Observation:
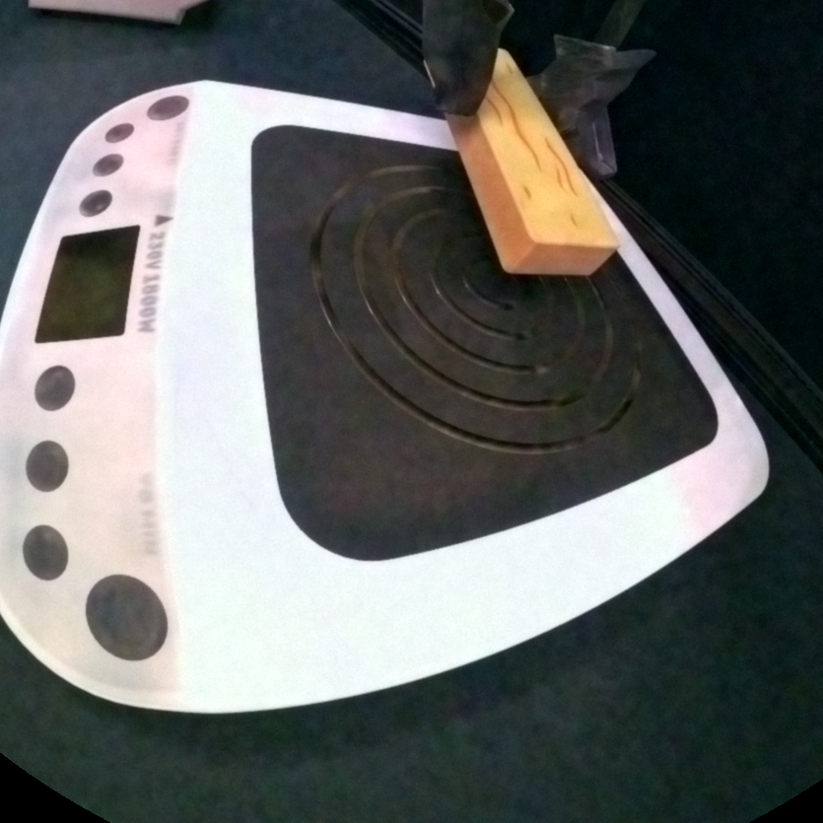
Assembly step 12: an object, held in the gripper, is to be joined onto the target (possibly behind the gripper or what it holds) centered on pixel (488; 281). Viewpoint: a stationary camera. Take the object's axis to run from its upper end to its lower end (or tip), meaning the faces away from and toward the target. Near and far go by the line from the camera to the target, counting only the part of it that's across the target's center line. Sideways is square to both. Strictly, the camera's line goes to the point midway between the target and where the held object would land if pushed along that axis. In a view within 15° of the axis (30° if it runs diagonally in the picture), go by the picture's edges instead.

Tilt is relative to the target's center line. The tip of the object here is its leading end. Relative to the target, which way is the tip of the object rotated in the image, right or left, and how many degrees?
Left, 5.0 degrees
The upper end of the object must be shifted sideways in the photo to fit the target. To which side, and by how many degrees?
Left, 5.0°
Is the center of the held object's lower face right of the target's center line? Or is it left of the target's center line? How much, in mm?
Left, 15 mm
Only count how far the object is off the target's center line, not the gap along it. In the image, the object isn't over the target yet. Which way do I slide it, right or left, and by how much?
Right, 15 mm
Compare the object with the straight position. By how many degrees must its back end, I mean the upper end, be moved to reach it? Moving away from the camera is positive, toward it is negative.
+5.8°
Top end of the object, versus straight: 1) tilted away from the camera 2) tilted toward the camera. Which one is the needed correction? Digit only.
1
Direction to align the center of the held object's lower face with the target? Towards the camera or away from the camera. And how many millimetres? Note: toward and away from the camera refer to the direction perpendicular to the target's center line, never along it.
Towards, 21 mm
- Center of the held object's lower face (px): (496, 153)
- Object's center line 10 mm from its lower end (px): (515, 124)
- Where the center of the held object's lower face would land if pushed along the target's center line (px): (463, 212)
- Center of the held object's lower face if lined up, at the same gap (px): (528, 220)
